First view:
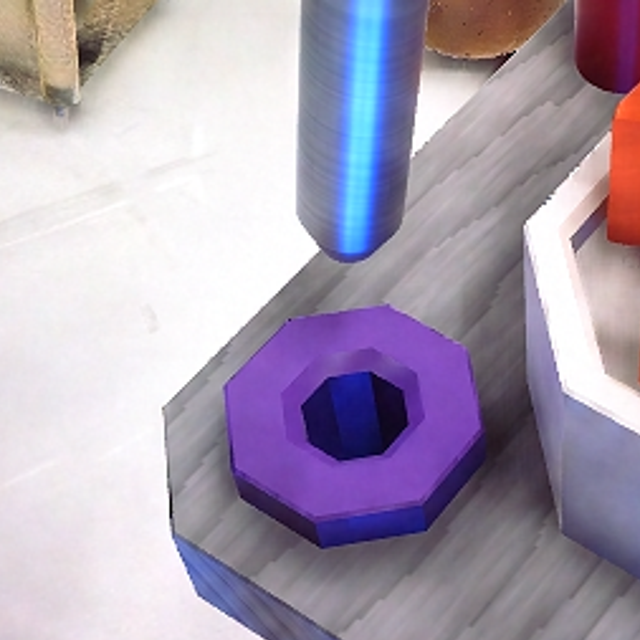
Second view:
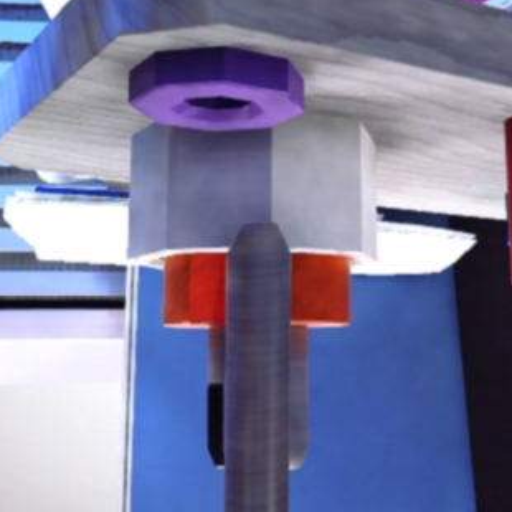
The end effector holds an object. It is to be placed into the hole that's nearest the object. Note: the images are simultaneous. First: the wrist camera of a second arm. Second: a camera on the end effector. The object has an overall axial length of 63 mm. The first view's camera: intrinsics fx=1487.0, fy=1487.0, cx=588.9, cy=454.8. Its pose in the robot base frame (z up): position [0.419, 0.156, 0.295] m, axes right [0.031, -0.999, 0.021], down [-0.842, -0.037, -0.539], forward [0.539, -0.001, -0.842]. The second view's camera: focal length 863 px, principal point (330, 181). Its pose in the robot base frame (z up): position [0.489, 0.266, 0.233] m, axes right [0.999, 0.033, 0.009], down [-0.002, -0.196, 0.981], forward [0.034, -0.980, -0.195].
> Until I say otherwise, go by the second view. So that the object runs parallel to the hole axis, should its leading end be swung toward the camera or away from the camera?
away
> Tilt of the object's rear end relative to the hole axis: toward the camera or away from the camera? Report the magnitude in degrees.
away, 9°
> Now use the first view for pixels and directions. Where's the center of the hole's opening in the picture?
(352, 406)
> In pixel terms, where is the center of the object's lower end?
(347, 241)
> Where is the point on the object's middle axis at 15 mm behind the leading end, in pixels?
(359, 78)
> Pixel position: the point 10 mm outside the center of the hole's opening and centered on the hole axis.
(335, 320)
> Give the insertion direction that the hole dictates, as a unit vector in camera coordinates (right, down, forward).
[-0.02, 0.54, 0.84]
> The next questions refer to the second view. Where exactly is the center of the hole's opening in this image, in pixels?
(217, 109)
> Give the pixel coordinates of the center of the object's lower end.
(259, 221)
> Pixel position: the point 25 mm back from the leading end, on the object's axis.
(256, 452)
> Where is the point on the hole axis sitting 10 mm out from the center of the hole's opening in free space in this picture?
(216, 198)
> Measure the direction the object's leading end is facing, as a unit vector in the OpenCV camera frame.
[0.01, -1.00, 0.03]
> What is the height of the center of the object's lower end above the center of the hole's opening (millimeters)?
13 mm
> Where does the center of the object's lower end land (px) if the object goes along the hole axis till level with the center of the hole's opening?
(260, 111)
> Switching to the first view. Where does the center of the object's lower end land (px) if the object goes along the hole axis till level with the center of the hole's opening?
(367, 353)
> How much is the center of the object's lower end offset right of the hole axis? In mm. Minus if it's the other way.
2
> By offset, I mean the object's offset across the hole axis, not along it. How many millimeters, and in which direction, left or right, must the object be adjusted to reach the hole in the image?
2 mm, left
